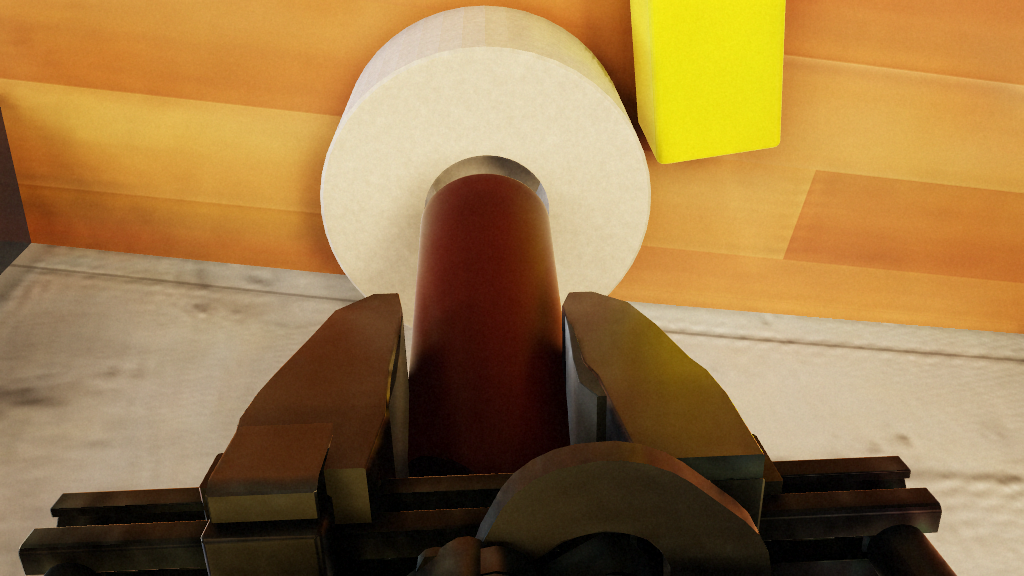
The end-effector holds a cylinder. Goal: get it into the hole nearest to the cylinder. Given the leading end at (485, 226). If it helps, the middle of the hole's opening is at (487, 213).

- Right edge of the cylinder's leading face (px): (549, 225)
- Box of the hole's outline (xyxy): [424, 155, 549, 266]
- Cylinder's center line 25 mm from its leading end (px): (487, 307)
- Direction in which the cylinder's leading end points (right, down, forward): [-0.04, -0.66, 0.75]
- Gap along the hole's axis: 19.6 mm
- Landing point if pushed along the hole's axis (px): (484, 186)
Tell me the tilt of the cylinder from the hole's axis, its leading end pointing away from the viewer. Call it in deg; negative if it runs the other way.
-8.3
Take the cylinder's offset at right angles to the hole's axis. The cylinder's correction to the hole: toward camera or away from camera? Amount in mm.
Away from camera, 7.0 mm.
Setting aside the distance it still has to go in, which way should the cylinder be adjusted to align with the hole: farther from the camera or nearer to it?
Farther
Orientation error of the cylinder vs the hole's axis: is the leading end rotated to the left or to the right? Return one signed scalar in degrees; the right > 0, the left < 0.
-0.4
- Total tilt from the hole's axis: 8.3°
